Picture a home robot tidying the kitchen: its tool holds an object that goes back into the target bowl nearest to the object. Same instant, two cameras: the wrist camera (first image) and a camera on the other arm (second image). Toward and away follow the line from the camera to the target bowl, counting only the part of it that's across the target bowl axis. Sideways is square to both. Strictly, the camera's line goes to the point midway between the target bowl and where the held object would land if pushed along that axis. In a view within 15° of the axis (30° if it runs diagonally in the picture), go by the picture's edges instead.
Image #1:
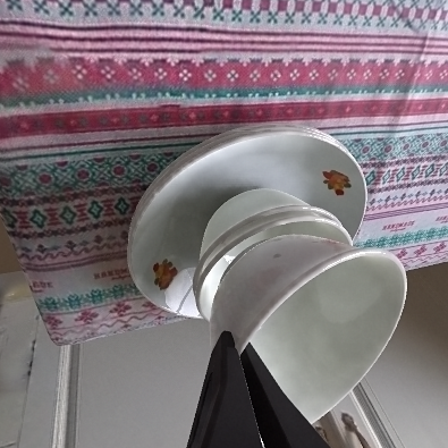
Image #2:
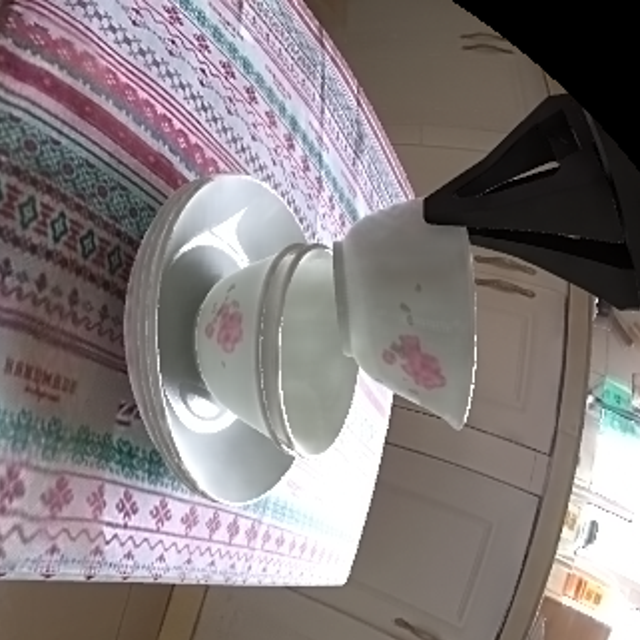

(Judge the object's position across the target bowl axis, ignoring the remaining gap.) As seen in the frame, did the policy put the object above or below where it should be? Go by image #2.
Above

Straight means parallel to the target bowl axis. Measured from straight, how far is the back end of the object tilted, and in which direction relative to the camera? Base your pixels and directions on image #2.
15°, away from the camera

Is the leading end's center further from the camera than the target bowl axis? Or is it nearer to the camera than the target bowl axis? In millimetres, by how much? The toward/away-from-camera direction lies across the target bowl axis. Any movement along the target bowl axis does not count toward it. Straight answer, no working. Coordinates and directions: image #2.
Nearer, 10.1 mm

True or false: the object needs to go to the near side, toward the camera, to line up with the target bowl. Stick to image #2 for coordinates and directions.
False

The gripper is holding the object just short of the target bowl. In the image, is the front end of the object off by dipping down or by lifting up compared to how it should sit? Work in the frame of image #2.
down
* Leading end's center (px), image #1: (259, 279)
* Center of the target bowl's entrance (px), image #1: (278, 281)
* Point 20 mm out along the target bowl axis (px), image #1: (291, 307)
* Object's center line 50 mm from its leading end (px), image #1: (318, 347)
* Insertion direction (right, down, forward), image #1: [-0.29, -0.57, 0.77]
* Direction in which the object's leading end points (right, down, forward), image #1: [-0.49, -0.39, 0.78]
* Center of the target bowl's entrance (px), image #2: (326, 354)
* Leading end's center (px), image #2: (341, 298)
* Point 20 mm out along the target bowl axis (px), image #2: (364, 360)
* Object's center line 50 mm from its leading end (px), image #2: (450, 307)
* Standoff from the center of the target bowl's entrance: 11.3 mm
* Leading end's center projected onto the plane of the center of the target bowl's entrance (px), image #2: (318, 296)
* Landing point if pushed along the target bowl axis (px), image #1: (252, 263)
